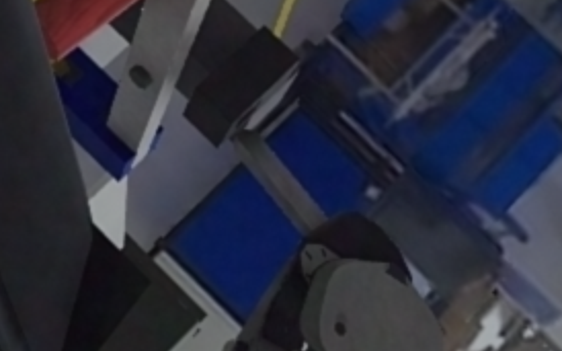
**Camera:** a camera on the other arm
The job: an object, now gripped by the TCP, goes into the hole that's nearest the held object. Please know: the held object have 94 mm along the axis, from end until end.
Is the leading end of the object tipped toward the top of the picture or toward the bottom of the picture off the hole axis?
up
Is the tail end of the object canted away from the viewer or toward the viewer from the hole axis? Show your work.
If it were straight, the object would be seen about 84° from end-on
It's seen about 74° from end-on
Its tail end leans 84 - 74 = 10° toward the viewer, so its leading end points away from the viewer
Final answer: toward
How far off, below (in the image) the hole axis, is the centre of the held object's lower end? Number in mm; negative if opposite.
8.2
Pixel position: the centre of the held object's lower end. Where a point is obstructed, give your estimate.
[239, 134]
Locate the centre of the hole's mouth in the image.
[248, 114]
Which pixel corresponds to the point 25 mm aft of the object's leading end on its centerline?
[278, 181]
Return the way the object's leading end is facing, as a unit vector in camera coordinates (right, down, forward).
[-0.62, -0.73, 0.27]
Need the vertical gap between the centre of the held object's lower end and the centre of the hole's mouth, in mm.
2.4
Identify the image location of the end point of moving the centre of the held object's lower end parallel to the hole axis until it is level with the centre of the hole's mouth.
[234, 130]
